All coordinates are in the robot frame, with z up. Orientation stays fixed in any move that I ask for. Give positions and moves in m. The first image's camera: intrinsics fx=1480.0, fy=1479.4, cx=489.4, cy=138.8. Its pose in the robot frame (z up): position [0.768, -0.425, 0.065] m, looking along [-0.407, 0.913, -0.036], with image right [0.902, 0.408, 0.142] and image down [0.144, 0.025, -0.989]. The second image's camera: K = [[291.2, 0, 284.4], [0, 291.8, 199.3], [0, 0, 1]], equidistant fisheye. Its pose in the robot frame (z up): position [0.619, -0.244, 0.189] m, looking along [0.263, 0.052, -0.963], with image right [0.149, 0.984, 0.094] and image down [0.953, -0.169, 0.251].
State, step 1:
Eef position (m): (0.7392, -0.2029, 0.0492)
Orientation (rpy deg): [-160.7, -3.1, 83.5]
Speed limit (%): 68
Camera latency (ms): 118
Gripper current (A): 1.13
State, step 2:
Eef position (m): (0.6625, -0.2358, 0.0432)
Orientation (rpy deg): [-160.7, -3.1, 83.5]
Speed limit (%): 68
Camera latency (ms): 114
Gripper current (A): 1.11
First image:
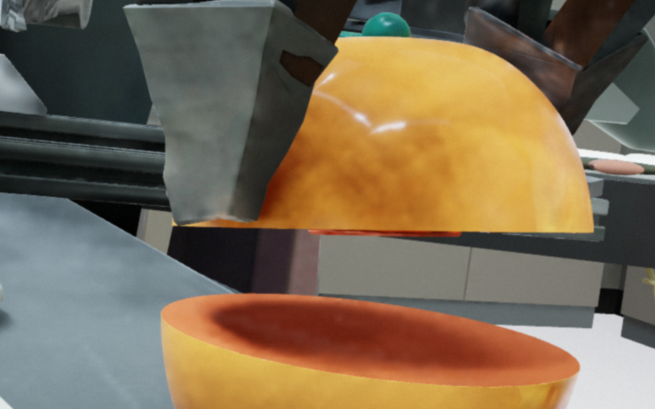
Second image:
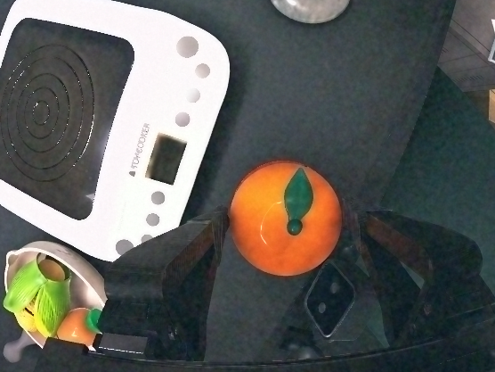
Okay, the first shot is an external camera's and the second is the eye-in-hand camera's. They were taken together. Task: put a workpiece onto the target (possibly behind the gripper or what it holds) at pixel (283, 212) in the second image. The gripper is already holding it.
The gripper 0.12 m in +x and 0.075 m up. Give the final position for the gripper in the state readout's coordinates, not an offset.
(0.7825, -0.2358, 0.1182)
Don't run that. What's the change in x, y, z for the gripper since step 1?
(-0.0767, -0.0329, -0.0060)
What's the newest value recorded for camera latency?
114 ms
